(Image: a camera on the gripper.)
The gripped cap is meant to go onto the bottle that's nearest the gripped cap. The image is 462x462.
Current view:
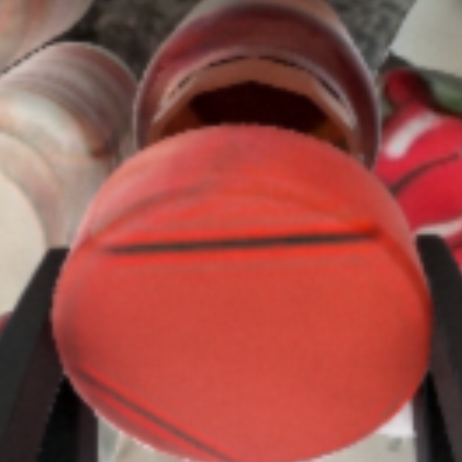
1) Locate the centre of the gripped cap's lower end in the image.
[245, 276]
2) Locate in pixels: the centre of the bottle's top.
[250, 184]
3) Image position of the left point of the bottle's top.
[138, 174]
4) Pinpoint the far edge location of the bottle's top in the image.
[242, 283]
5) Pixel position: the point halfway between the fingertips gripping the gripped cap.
[245, 260]
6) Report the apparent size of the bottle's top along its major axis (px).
226
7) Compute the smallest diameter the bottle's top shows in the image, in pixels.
208
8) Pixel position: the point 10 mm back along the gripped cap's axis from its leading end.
[242, 324]
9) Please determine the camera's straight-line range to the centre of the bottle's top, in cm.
12.6 cm
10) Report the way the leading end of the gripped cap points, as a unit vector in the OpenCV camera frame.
[0.02, -0.47, 0.88]
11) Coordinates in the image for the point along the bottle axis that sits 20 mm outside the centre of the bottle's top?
[246, 234]
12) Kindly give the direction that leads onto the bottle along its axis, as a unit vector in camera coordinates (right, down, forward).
[0.02, -0.35, 0.94]
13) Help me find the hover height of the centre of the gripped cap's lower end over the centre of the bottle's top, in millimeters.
32.2
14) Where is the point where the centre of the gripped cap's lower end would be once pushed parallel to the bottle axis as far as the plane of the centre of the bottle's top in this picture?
[252, 187]
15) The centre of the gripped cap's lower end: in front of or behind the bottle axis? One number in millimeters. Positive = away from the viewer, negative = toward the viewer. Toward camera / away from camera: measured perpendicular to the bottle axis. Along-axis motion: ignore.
0.5
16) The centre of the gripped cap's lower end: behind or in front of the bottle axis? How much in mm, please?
0.5 mm behind
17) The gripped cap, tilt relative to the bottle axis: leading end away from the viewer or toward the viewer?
toward
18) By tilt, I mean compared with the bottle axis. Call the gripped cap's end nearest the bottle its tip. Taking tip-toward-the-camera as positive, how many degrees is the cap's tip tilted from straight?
7.8 degrees
